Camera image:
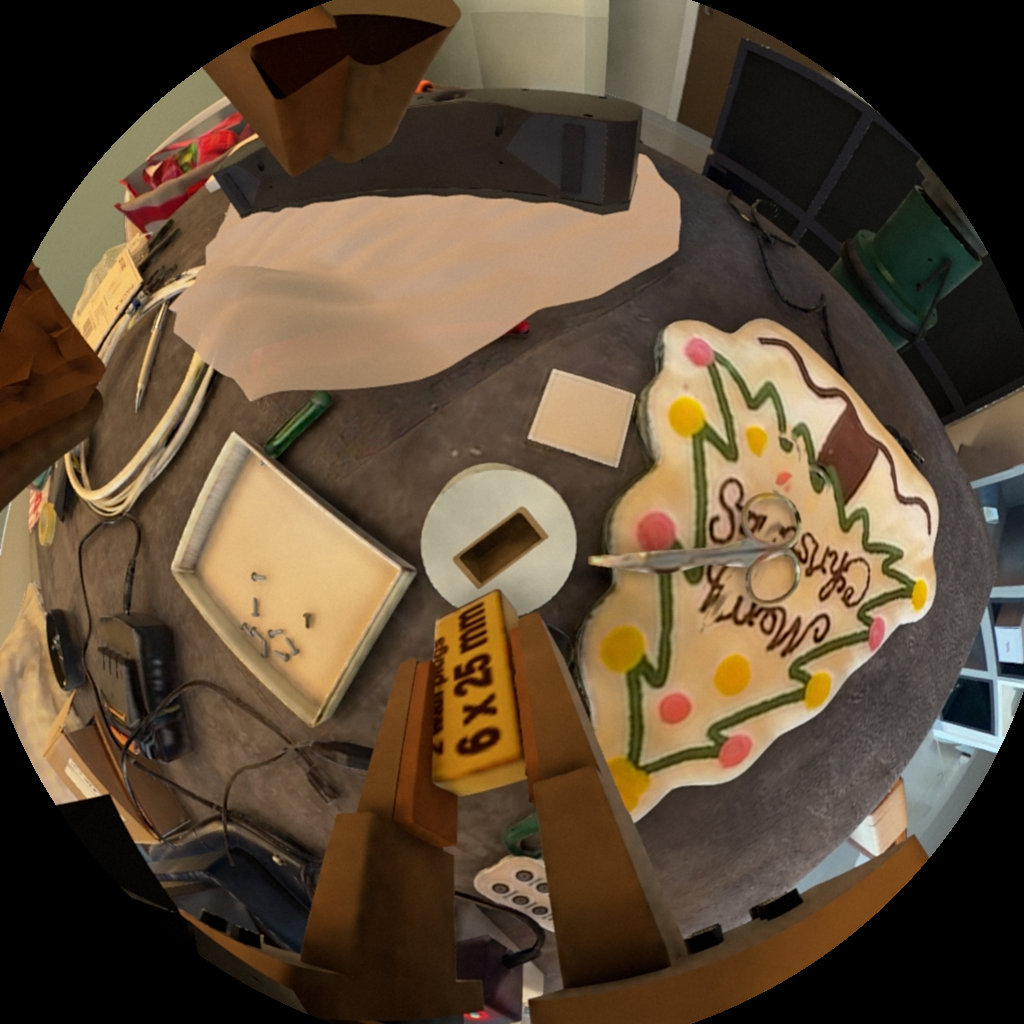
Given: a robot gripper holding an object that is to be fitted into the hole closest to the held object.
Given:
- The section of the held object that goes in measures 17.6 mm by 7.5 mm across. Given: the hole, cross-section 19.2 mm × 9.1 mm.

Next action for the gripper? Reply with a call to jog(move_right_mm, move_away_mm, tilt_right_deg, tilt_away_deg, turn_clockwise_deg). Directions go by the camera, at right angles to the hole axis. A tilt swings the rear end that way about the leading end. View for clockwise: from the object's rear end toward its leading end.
jog(8.1, -11.6, 2, -15, -5)
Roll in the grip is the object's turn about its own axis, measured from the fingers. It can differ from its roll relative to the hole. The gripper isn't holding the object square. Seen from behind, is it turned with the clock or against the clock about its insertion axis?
It's turned against the clock.
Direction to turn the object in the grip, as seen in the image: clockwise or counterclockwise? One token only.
clockwise
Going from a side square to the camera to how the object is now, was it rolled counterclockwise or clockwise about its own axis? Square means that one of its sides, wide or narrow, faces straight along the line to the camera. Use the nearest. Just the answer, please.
counterclockwise
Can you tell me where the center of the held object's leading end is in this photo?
[475, 611]
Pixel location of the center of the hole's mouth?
[500, 547]
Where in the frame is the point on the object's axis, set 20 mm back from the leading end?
[477, 678]
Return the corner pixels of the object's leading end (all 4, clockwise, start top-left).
[435, 617], [499, 584], [516, 605], [453, 636]
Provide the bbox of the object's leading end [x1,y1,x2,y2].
[435, 584, 516, 636]
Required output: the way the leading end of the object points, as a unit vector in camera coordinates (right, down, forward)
[-0.10, -0.42, 0.90]
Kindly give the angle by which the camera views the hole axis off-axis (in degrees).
16
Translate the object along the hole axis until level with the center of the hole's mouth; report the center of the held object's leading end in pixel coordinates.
[474, 596]
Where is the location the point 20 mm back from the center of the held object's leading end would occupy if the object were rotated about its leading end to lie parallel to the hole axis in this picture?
[477, 657]
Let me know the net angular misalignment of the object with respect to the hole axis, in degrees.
15
